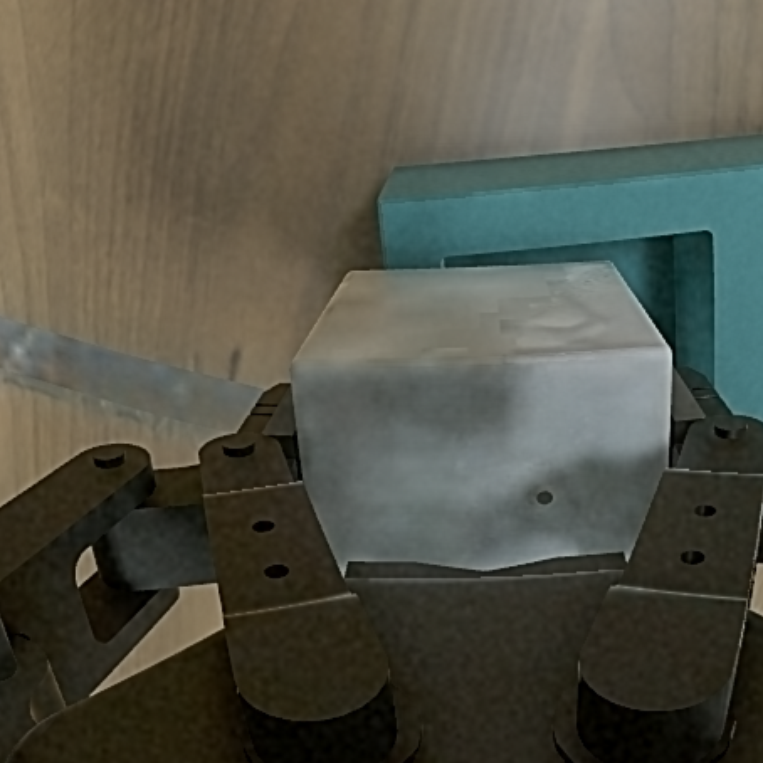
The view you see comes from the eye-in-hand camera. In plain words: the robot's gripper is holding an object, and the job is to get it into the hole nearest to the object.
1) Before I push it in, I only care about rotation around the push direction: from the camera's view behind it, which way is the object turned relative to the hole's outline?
Clockwise
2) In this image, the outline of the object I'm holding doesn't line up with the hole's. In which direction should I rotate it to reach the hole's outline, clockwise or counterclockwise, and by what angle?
Counterclockwise, 2°.
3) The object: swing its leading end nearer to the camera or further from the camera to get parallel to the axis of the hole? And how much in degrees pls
nearer, 1°
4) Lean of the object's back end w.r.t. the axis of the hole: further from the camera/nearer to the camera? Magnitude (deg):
nearer, 1°
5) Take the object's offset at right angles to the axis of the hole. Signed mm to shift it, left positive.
-21.6 mm
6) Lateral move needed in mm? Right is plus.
21.6 mm
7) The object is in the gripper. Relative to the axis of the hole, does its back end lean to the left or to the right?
left
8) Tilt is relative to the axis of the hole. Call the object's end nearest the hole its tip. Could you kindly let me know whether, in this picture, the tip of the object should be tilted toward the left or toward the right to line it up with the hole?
The tip should be tilted toward the left.
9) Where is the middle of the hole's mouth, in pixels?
(586, 373)
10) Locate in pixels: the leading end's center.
(484, 388)
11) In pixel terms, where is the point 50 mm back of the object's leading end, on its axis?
(487, 514)
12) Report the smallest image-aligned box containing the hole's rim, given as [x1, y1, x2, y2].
[439, 229, 713, 501]
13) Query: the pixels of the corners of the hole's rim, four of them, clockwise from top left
(439, 257), (712, 229), (713, 469), (463, 501)
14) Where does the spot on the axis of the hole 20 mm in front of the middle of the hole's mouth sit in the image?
(604, 411)
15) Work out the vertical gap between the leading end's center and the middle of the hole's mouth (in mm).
2.6 mm
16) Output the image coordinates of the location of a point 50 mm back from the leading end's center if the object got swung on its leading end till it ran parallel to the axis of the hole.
(500, 513)
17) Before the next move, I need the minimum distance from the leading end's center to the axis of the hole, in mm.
22.0 mm
